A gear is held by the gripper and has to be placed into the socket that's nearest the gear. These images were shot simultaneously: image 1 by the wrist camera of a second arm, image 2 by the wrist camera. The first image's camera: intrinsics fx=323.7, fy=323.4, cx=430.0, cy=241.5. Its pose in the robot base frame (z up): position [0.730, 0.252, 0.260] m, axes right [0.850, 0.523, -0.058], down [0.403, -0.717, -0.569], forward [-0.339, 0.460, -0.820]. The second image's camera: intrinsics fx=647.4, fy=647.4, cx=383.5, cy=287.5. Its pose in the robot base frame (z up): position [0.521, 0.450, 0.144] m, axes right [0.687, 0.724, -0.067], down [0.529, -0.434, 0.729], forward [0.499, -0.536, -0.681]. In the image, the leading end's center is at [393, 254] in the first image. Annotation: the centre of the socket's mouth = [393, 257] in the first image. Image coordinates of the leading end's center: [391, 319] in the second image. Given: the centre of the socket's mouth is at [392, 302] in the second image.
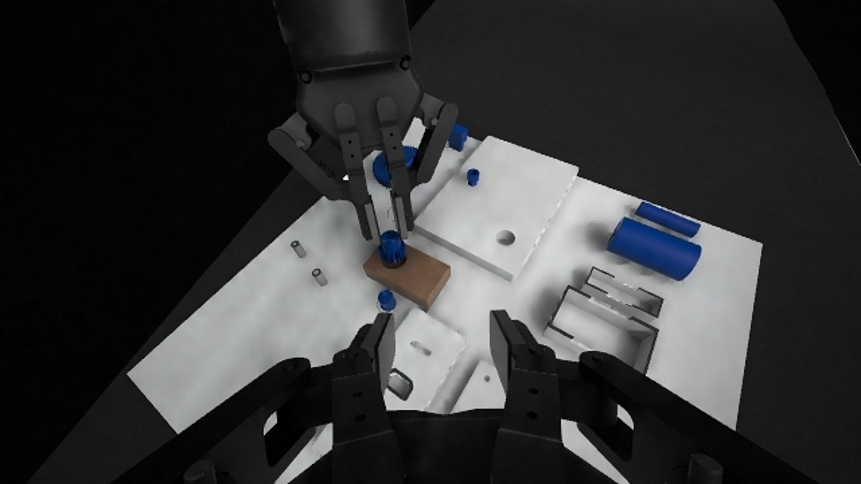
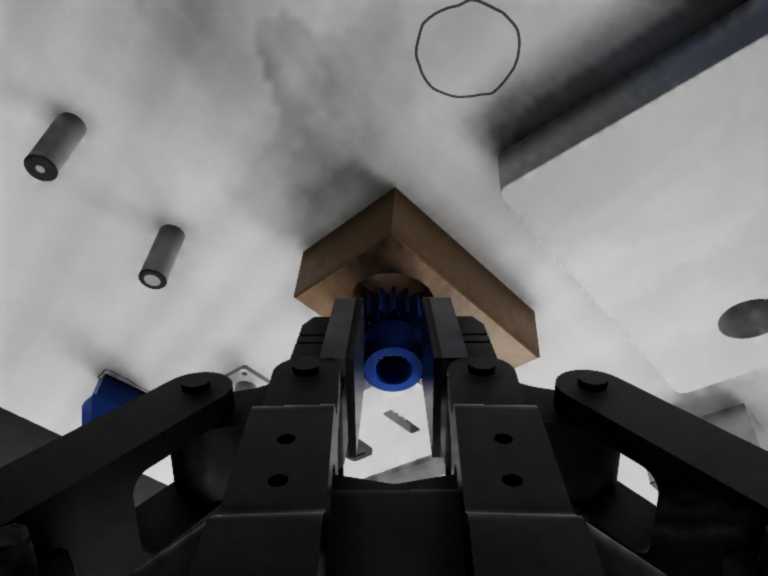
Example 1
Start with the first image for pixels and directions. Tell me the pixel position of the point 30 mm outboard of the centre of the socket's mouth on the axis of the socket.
[388, 237]
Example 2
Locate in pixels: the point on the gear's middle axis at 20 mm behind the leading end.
[390, 236]
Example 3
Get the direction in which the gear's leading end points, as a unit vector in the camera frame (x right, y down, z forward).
[0.04, 0.75, 0.66]
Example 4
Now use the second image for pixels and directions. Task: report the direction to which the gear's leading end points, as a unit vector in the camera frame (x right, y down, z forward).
[-0.01, -0.56, 0.83]
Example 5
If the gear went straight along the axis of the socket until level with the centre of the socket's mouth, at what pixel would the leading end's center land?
[393, 303]
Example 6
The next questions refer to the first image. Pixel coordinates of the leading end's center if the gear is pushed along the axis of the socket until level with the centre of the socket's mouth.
[394, 257]
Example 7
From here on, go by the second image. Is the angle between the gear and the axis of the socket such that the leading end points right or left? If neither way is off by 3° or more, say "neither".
Left
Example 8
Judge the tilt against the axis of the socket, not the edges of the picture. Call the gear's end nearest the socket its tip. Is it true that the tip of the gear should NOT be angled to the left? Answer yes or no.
yes
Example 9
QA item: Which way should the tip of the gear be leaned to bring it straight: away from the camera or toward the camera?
The tip should be leaned 13° toward the camera.
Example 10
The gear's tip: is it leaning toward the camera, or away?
away
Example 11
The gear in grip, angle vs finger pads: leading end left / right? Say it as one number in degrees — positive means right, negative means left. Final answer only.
-1
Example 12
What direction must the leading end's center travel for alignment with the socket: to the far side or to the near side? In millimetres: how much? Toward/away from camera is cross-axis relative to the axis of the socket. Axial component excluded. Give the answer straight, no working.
Near side, 1 mm
